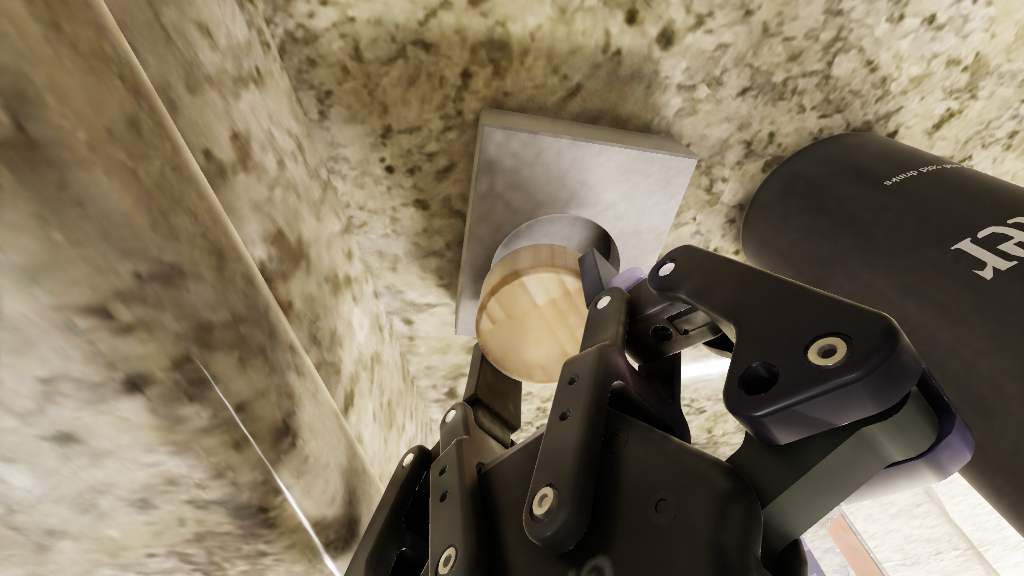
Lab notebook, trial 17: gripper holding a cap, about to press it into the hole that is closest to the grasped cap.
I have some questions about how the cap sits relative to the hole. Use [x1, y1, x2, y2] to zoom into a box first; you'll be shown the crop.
[400, 130, 720, 450]
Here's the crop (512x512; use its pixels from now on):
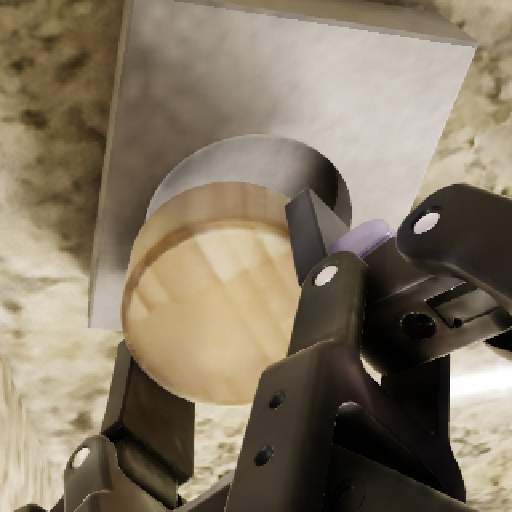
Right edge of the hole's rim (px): (351, 202)
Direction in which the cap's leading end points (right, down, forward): [0.04, -0.47, 0.88]
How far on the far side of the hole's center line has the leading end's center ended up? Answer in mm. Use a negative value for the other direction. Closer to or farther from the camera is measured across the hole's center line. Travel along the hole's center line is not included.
4
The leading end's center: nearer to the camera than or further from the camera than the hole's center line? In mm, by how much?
4 mm further
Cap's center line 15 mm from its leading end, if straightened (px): (237, 310)
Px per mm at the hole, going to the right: 3.9
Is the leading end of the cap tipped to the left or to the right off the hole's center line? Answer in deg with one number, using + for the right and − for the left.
5
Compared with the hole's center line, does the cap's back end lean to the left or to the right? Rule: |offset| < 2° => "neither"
Left
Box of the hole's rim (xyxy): [144, 134, 351, 311]
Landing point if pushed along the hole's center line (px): (223, 250)
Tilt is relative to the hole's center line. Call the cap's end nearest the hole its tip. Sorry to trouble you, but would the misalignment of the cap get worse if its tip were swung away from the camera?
Yes
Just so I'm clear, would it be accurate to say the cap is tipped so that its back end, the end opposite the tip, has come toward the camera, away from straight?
Yes
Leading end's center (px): (228, 272)
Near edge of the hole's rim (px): (225, 139)
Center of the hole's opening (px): (248, 230)
